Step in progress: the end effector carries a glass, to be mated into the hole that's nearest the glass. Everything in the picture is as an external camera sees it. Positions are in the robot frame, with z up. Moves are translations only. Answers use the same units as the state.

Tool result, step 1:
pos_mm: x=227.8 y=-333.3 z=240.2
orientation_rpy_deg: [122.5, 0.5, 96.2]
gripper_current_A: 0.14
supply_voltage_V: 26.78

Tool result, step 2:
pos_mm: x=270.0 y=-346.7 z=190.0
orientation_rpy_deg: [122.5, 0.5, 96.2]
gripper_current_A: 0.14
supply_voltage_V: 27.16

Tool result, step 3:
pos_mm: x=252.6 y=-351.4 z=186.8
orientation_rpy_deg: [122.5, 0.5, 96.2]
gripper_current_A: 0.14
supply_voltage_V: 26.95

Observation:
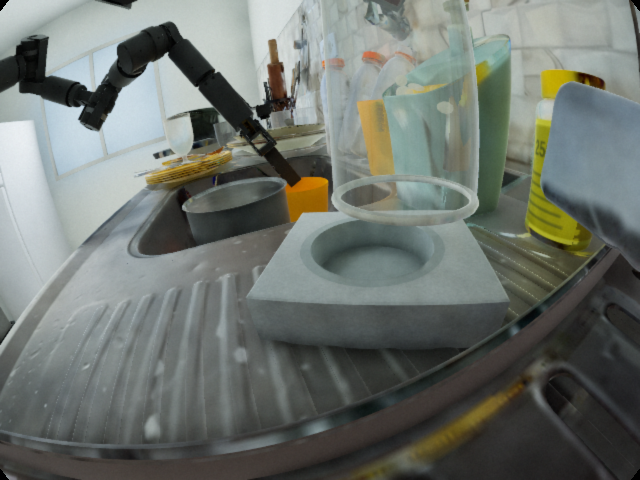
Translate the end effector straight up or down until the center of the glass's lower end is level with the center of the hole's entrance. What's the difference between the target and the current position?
x=0.0 y=0.0 z=-31.3

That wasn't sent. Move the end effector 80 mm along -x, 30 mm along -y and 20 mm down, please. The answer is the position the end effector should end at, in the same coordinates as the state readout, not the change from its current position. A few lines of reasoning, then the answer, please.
Now at x=252.6 y=-351.4 z=186.8
Move by x=-80.0 y=-30.0 z=-20.0
x: 252.6 - 80.0 = 172.6
y: -351.4 - 30.0 = -381.4
z: 186.8 - 20.0 = 166.8
Answer: x=172.6 y=-381.4 z=166.8

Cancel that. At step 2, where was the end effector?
x=270.0 y=-346.7 z=190.0
